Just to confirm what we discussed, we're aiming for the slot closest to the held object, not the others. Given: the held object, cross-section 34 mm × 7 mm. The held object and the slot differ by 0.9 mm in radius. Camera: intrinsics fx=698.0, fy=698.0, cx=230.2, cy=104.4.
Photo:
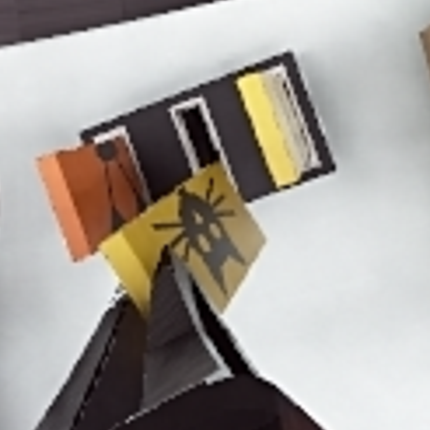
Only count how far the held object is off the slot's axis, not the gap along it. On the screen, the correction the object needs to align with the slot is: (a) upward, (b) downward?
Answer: (a) upward

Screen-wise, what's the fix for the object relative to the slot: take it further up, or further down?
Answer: Take it further up on the screen.

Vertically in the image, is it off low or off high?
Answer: Low

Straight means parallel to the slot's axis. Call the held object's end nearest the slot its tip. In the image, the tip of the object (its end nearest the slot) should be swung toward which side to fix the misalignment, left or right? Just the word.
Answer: left

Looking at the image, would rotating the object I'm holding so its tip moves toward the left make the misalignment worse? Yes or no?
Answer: No

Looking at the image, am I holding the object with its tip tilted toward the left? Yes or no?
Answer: No

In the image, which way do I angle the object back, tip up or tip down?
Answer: Tip down

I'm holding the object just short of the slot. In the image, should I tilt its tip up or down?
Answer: Down

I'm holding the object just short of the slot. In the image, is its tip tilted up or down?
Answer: Up

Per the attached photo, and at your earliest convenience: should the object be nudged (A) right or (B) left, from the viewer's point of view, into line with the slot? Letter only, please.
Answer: B

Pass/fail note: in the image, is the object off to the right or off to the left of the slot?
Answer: Off to the right

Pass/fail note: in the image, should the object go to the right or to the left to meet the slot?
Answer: To the left

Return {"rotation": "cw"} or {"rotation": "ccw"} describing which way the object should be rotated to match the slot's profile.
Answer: {"rotation": "cw"}

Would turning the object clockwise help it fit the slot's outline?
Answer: Yes.

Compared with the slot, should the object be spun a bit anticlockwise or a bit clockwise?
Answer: clockwise
